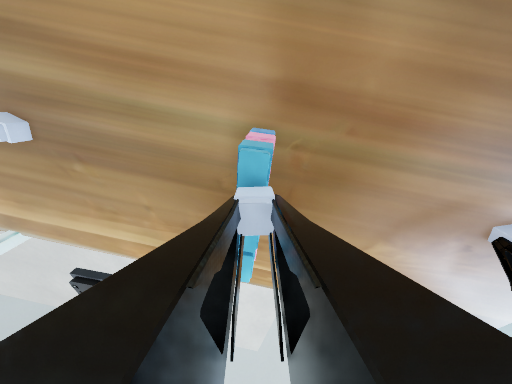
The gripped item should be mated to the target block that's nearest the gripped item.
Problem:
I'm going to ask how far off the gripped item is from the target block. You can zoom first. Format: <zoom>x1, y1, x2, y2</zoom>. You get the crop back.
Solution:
<zoom>220, 120, 350, 250</zoom>
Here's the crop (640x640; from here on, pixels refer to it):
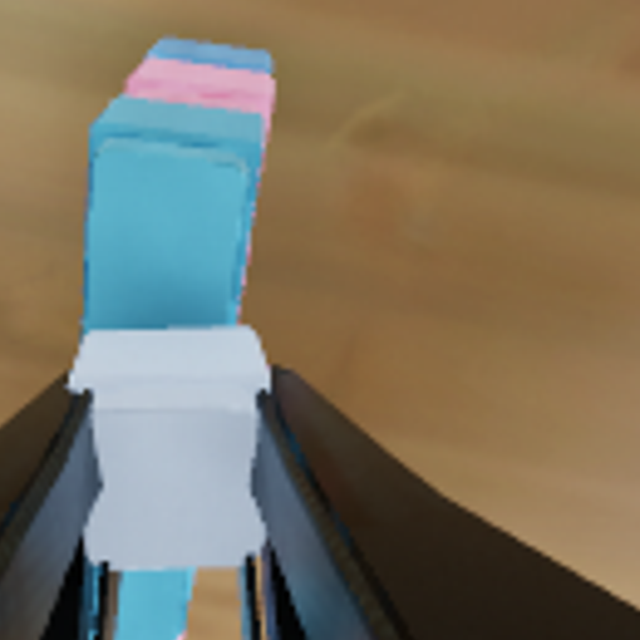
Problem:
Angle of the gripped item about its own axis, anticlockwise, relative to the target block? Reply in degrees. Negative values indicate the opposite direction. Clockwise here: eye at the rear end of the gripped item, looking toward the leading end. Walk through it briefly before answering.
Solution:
Across its leading end, its midline runs from (89, 409) to (254, 405)
Matched to the target block, that would run from (89, 399) to (253, 415)
So it's rolled about 8° anticlockwise
Final answer: +8
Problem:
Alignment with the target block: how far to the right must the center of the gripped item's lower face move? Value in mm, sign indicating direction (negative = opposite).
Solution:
-4.9
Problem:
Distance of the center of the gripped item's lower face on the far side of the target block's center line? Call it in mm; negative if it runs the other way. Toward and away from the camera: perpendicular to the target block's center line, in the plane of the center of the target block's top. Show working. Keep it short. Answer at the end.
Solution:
Leading end at (171, 407), target block at (155, 309)
Gap along the axis ≈ 5.0 mm
Pushed straight on, it lands at (176, 385)
Its miss has a component of 67.9 px further from the camera
Scale that way ≈ 7.02 px/mm
Offset = 67.9 / 7.02 = 9.7 mm
Final answer: +9.7
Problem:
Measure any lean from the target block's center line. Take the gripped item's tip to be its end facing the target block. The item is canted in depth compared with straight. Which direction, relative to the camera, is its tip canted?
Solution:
Away from the camera
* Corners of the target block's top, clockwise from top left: (89, 144), (250, 165), (208, 445), (77, 426)
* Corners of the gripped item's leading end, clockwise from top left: (83, 330), (255, 326), (254, 478), (94, 482)
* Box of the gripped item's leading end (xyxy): [83, 326, 255, 482]
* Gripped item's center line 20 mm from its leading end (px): (171, 489)
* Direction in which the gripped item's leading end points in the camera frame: [-0.01, -0.33, 0.94]
